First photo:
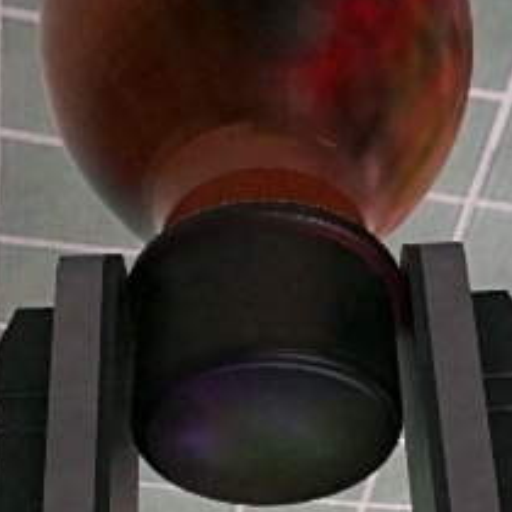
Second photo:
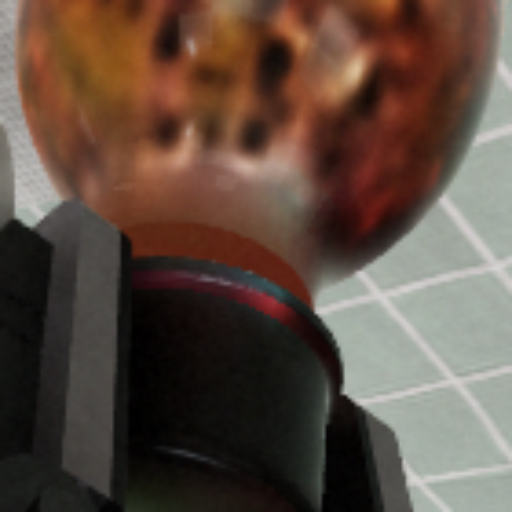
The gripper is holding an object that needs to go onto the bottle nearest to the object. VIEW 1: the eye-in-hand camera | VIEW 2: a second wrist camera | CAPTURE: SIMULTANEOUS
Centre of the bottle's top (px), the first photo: (265, 250)
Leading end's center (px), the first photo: (266, 298)
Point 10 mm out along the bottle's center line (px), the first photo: (267, 306)
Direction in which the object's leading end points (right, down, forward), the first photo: [-0.06, -0.78, 0.62]
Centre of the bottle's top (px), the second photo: (195, 299)
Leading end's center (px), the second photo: (185, 359)
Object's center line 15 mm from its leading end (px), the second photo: (166, 485)
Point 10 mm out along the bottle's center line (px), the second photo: (178, 375)
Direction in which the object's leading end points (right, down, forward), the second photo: [0.12, -0.62, 0.77]
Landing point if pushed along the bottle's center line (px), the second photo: (199, 297)
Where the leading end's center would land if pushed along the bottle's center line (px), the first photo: (265, 253)
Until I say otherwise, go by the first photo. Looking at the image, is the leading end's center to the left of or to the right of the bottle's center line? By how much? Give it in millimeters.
0.0 mm
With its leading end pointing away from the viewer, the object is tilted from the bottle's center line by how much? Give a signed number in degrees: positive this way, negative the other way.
-4
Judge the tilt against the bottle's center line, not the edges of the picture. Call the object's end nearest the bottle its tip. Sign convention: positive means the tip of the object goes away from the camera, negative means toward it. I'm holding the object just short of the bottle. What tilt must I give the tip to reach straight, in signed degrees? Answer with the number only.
4
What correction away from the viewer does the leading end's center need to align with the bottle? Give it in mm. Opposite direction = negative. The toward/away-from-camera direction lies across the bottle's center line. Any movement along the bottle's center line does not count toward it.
-0.5
